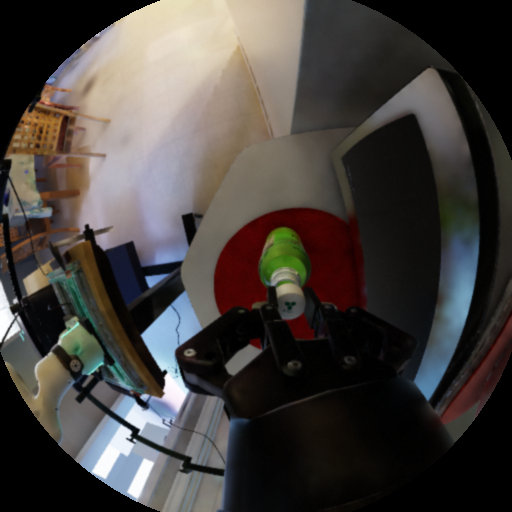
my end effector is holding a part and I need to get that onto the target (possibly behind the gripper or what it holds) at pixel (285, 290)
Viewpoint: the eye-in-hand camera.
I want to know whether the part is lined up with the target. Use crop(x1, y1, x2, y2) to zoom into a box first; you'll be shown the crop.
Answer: crop(240, 240, 340, 340)
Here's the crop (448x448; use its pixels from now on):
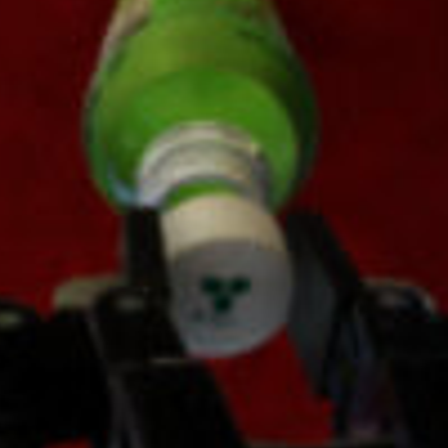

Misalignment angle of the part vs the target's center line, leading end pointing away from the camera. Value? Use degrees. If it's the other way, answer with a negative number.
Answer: -4.0

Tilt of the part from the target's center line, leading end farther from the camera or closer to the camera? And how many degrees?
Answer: Closer, 4.0°

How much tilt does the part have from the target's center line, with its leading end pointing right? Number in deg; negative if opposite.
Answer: -5.3

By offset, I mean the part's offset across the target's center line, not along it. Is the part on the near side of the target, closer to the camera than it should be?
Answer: No

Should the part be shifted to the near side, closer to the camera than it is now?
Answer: Yes
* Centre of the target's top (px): (205, 226)
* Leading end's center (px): (213, 253)
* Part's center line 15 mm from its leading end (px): (222, 293)
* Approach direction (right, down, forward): [0.12, -0.29, 0.95]
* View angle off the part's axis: 33.4°
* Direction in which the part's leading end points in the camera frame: [0.02, -0.34, 0.94]
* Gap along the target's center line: 4 mm
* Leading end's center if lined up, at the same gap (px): (206, 233)
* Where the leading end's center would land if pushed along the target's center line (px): (212, 245)
